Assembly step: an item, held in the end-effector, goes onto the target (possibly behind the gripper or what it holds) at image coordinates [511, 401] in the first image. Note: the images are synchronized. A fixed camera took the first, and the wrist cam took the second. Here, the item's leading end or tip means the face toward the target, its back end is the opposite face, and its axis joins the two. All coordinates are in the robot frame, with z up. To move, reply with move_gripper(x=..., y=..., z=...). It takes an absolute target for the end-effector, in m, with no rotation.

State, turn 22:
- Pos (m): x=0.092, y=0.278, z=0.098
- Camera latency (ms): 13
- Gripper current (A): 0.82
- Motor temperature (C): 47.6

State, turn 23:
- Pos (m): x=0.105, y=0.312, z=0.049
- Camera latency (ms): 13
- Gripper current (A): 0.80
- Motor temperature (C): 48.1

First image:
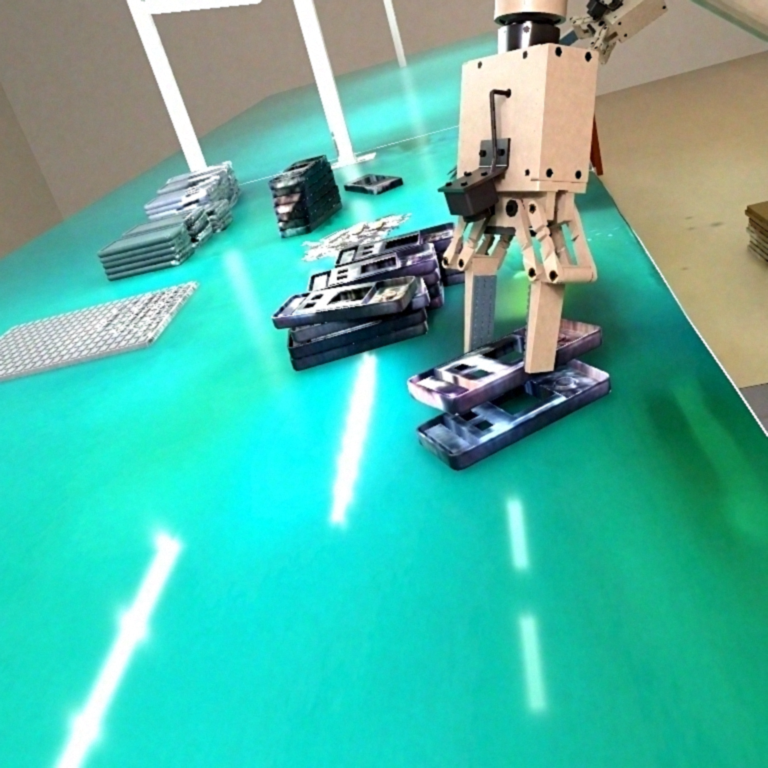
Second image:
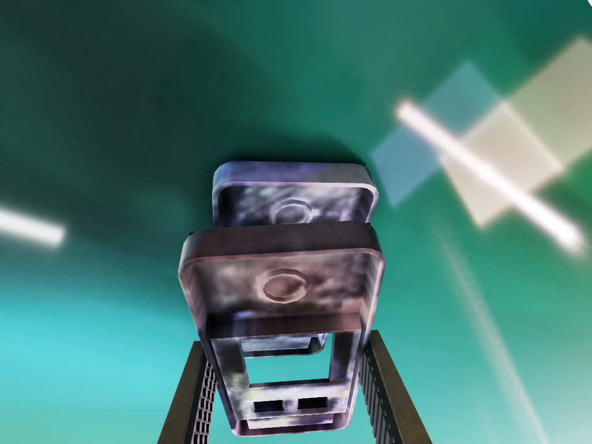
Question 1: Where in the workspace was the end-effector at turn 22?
x=0.092, y=0.278, z=0.098
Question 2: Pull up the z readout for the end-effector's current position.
0.049 m
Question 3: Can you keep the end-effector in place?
move_gripper(x=0.105, y=0.312, z=0.049)
